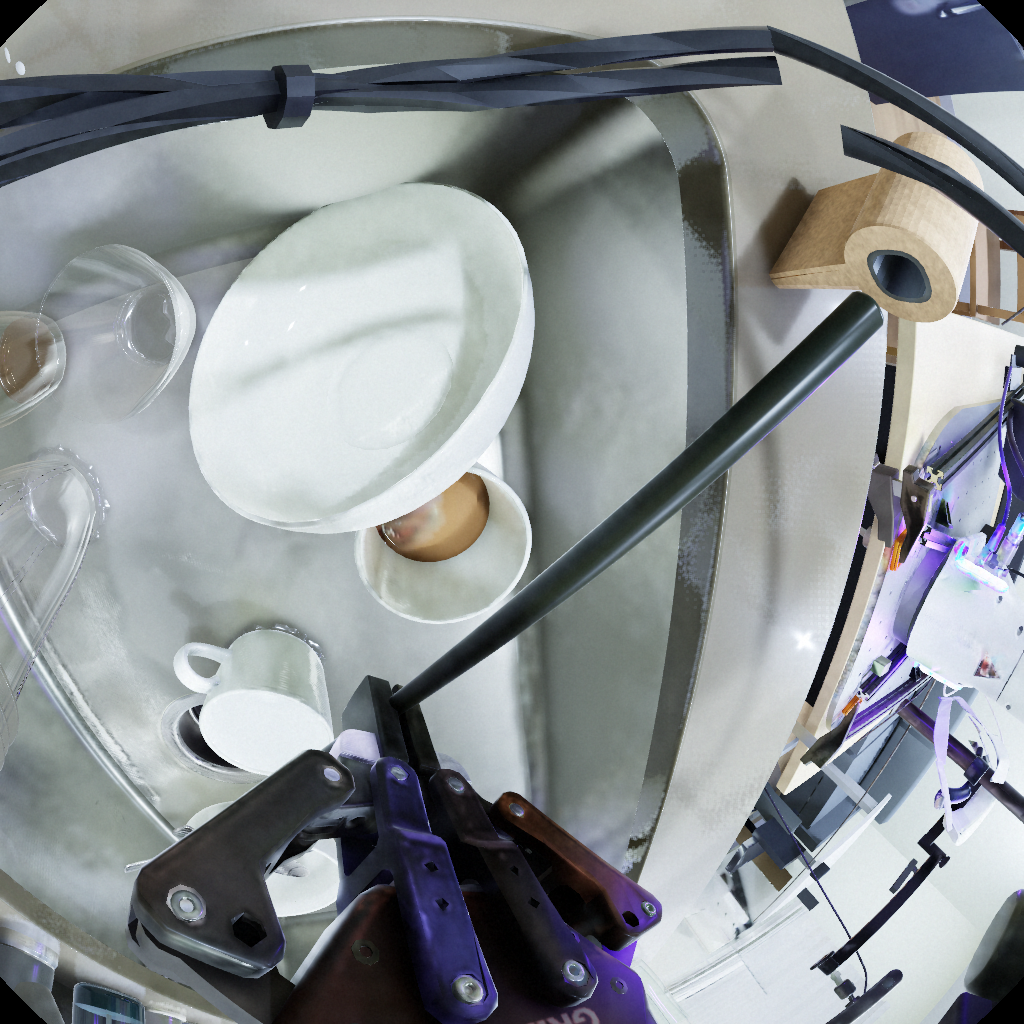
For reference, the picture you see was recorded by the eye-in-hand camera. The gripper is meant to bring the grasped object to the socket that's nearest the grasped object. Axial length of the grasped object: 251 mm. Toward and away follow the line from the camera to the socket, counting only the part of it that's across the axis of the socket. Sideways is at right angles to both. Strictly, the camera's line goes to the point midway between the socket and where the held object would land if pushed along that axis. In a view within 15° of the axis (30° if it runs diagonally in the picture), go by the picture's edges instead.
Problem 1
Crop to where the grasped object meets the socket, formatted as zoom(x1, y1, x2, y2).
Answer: zoom(724, 160, 1024, 460)
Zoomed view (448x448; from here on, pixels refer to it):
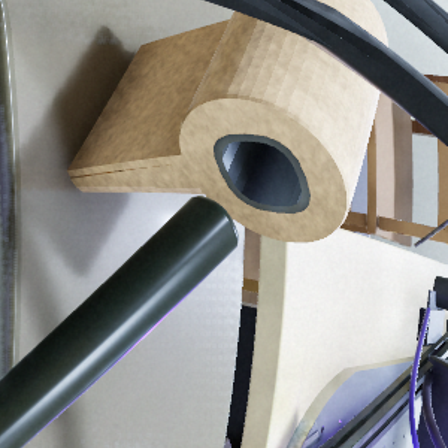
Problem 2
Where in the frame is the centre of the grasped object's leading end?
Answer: (220, 215)
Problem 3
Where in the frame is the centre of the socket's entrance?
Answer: (262, 174)
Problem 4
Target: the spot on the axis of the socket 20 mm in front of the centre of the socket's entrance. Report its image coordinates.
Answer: (221, 268)
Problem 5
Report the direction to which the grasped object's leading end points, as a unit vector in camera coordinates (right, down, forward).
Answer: [0.66, -0.62, -0.43]
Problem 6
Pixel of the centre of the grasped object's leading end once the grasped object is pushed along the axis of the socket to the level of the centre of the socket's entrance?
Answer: (257, 130)
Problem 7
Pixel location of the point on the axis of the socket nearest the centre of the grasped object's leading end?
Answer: (225, 259)
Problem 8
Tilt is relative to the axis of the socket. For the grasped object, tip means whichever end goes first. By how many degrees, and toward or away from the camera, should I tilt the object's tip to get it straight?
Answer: 13.3 degrees, away from the camera.
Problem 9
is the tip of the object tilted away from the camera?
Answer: no
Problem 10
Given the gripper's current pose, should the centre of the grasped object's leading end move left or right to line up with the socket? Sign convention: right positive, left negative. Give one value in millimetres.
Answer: 3.0
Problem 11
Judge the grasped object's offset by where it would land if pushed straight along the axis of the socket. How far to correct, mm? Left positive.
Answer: -3.0 mm
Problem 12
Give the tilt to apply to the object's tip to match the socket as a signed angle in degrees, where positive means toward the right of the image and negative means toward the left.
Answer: -17.3°
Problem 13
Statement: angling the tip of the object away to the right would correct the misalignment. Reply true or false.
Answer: false
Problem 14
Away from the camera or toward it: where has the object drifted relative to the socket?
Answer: Toward it
